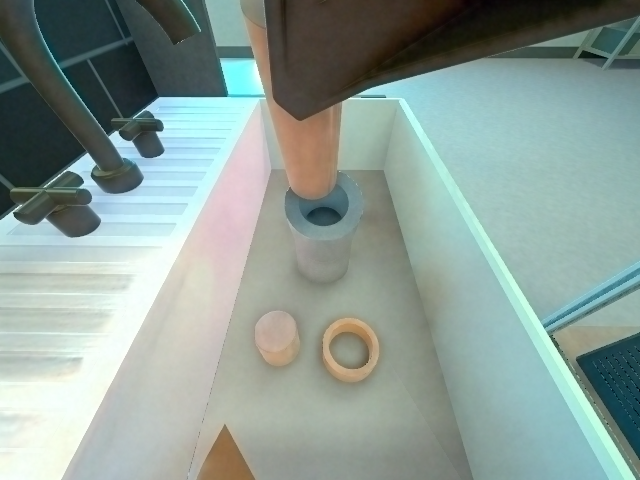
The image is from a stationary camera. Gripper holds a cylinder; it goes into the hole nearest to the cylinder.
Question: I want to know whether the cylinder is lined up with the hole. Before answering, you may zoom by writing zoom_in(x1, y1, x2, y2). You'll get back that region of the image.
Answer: zoom_in(270, 90, 430, 250)
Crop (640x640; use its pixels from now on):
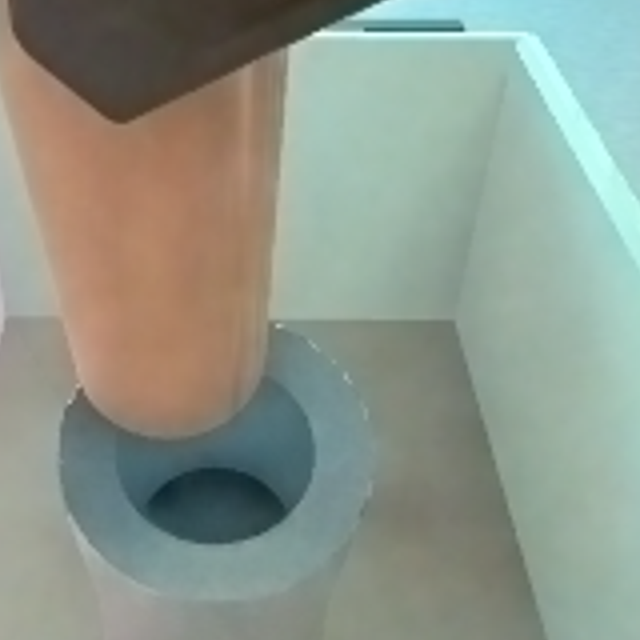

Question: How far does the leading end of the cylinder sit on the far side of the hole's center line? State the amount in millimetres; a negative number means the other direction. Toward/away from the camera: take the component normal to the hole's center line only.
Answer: 16.4

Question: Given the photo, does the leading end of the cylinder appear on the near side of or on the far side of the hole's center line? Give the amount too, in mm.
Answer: 16.4 mm to the far side

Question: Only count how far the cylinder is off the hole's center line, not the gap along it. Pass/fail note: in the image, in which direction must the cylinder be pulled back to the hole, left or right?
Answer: Right
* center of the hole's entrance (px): [214, 450]
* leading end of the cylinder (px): [170, 352]
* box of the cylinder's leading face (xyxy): [76, 271, 265, 437]
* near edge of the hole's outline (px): [219, 544]
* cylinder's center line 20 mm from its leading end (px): [162, 272]
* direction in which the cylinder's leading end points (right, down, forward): [0.02, 0.29, 0.96]
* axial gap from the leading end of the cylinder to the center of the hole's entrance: 1.5 mm
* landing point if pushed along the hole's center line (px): [170, 357]
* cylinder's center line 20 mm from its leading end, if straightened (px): [164, 272]
